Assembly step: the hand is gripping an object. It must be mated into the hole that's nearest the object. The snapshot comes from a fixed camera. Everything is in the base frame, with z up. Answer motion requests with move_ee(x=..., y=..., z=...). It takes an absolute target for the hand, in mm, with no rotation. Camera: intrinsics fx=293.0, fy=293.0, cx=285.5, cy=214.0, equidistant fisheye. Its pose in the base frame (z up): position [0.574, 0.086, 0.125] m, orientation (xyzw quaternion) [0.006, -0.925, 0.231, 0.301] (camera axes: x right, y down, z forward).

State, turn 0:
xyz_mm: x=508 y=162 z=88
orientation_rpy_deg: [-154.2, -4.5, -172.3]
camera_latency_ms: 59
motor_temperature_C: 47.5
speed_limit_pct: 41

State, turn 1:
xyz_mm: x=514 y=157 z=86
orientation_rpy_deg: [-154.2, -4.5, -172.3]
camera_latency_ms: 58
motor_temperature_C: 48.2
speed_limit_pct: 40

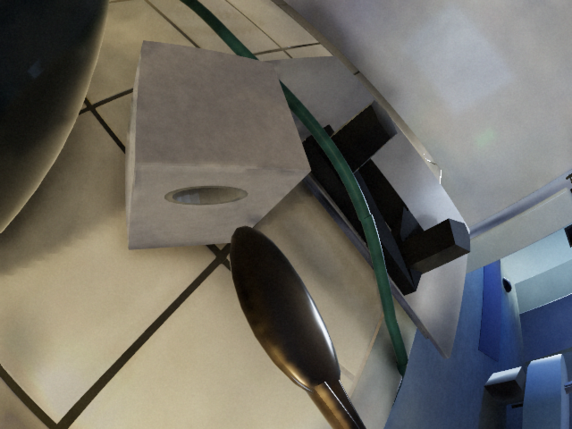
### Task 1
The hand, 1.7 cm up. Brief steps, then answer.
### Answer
Now at x=514 y=157 z=86
Move by x=0 y=0 z=17
x: 514 + 0 = 514
y: 157 + 0 = 157
z: 86 + 17 = 103
=> move_ee(x=514, y=157, z=103)

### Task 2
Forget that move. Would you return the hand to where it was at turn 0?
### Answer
move_ee(x=508, y=162, z=88)

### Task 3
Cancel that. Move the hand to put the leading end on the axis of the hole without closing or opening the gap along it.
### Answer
move_ee(x=526, y=159, z=89)

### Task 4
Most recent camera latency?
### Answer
58 ms
